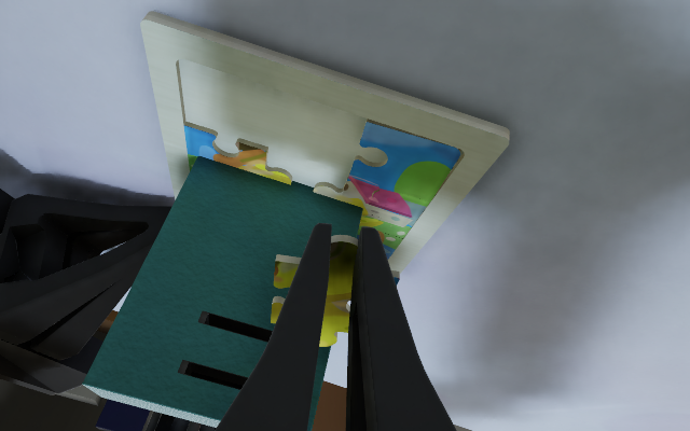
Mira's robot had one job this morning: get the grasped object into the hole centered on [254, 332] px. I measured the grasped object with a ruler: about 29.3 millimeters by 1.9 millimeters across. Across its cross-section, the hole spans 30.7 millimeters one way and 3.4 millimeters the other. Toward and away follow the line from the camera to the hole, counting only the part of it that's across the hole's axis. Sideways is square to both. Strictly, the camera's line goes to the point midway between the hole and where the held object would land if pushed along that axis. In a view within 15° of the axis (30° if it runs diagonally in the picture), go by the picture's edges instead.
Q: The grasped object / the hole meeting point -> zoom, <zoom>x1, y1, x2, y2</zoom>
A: <zoom>130, 100, 460, 430</zoom>
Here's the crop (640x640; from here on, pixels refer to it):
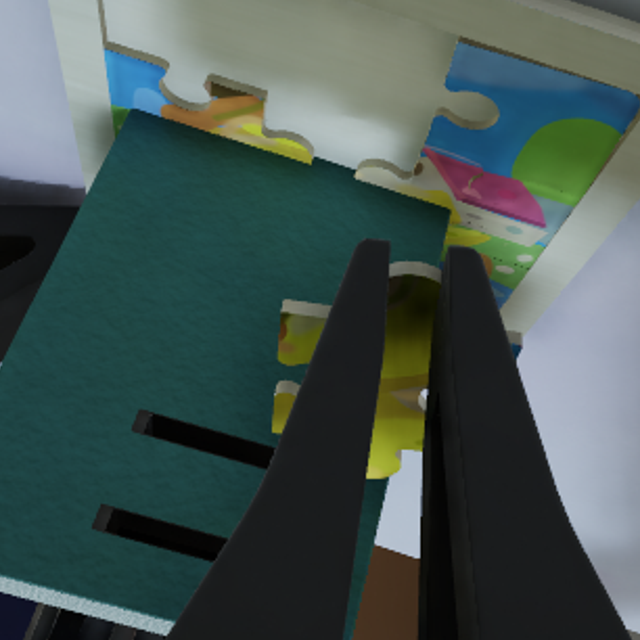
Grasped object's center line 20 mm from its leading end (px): x=382, y=405
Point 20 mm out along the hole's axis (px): x=250, y=412
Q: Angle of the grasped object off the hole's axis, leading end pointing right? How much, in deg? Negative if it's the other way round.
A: +8
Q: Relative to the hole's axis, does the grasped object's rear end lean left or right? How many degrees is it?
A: 8° left
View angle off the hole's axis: 15°
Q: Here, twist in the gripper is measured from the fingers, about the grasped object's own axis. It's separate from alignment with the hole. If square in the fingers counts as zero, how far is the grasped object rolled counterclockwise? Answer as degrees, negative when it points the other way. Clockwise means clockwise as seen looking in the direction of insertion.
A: -1
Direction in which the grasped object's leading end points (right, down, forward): [-0.16, 0.66, 0.73]
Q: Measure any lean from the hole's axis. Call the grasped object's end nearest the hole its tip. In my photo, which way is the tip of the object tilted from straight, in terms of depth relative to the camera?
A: Toward the camera
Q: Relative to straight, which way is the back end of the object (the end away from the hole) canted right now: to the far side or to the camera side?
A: Far side
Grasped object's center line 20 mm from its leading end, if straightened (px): x=393, y=435
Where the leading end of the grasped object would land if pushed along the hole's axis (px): x=356, y=485
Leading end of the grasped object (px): x=365, y=472
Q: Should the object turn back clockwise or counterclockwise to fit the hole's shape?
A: clockwise
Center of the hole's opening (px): x=241, y=450
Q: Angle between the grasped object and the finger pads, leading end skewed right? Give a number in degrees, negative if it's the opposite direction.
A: -3
